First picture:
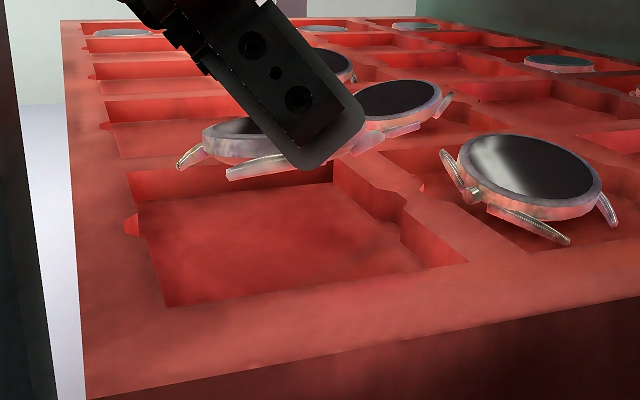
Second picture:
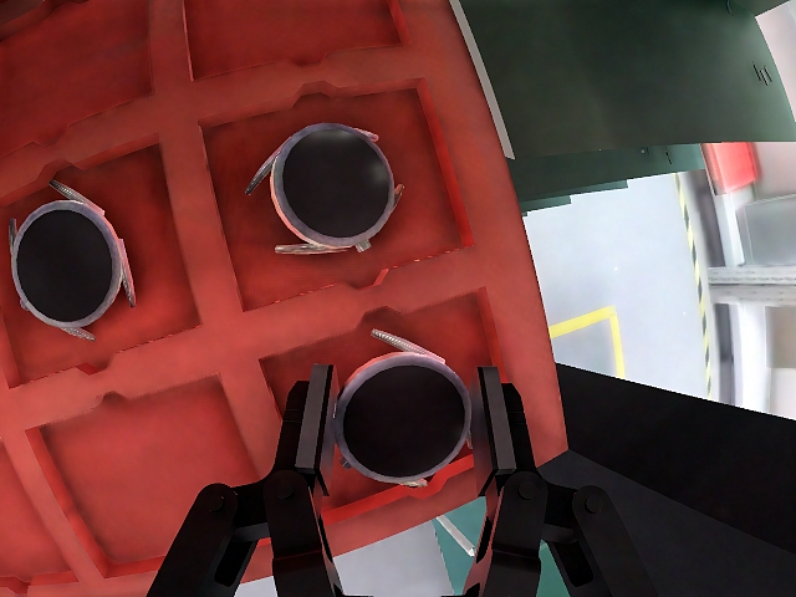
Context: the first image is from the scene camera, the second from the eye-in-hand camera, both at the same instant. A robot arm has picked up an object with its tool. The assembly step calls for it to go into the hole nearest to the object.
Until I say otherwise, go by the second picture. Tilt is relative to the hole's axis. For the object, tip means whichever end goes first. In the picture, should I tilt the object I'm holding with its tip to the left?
Yes

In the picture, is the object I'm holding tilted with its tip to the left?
No

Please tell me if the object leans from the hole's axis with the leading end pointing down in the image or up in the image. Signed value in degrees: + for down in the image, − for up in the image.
-5

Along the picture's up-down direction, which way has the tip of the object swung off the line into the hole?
Upward

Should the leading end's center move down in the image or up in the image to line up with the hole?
Down

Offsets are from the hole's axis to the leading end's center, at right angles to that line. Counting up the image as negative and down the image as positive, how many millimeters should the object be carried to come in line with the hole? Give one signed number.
+4.1 mm
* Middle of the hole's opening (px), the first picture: (272, 210)
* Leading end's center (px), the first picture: (287, 158)
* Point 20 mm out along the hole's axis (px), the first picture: (272, 142)
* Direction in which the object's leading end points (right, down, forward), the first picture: [0.07, 0.96, 0.25]
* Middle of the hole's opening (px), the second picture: (405, 410)
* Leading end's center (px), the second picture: (399, 412)
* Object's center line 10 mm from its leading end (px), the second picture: (405, 423)
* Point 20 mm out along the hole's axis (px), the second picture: (423, 427)
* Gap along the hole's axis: 13.5 mm
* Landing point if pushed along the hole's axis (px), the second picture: (388, 401)
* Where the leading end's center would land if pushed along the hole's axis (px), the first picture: (286, 202)
